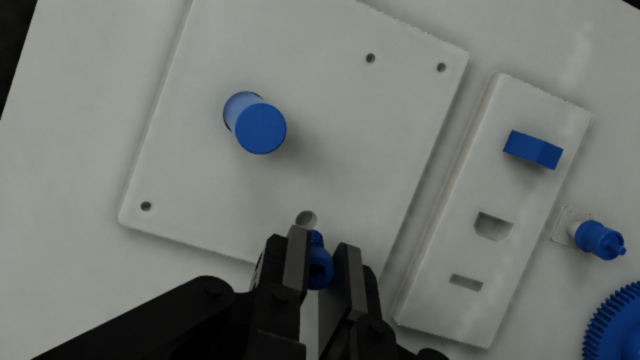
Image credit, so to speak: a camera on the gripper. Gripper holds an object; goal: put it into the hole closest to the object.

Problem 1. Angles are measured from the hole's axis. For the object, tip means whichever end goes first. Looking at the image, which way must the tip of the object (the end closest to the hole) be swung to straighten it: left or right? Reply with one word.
left

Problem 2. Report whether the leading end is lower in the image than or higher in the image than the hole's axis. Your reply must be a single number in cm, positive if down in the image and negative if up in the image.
0.17

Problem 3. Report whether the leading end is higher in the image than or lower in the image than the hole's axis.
Lower

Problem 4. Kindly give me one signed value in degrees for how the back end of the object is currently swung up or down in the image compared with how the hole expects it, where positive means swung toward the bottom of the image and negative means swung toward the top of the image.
+5°

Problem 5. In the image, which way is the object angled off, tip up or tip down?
Tip up

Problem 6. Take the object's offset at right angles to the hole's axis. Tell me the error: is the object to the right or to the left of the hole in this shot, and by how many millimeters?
To the left, 1.5 millimeters

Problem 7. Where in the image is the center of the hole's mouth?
[306, 221]

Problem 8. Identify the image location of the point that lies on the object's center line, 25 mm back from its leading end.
[314, 269]

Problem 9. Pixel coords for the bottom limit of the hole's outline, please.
[306, 232]

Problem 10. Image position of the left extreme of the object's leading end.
[301, 238]

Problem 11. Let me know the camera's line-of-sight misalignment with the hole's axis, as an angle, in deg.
21°

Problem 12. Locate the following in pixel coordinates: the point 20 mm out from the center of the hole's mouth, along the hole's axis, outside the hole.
[317, 236]

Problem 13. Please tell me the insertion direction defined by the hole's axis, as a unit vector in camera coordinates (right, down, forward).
[-0.23, -0.22, 0.95]

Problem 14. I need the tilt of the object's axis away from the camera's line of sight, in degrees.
24°

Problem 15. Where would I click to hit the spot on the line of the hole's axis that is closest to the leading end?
[315, 234]

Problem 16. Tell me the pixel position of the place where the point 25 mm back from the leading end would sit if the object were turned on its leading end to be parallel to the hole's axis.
[328, 262]
